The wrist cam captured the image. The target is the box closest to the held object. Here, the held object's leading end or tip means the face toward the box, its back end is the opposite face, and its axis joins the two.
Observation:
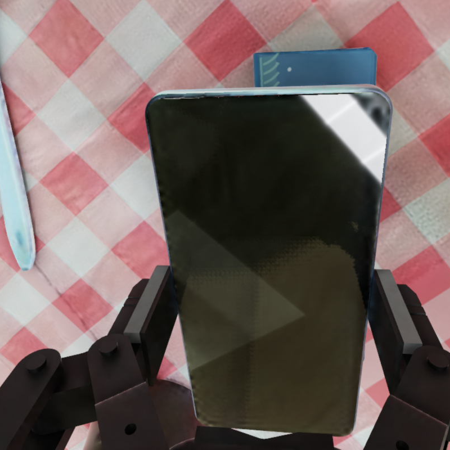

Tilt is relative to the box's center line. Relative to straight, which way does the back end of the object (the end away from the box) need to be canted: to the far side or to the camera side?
Camera side

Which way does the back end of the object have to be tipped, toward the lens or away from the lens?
Toward the lens

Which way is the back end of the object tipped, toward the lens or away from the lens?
Away from the lens

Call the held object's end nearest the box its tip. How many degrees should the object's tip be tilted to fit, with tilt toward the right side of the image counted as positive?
-2°

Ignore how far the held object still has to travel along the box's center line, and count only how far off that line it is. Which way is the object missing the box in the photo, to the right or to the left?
It's missing it to the left.

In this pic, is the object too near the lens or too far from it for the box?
Too far

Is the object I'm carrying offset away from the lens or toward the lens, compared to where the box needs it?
It's offset away from the lens.
